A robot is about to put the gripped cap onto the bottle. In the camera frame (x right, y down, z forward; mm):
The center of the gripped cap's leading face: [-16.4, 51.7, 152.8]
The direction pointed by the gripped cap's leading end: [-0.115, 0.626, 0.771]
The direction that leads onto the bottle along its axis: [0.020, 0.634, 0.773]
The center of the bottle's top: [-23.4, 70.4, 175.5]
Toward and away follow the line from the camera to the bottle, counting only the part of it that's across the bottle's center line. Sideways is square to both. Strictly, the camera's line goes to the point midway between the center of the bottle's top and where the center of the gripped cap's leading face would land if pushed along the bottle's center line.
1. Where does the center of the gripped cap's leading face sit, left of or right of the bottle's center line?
Right

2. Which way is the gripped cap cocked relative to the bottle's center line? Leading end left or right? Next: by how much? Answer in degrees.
7° left

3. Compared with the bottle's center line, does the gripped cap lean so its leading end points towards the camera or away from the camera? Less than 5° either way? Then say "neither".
neither
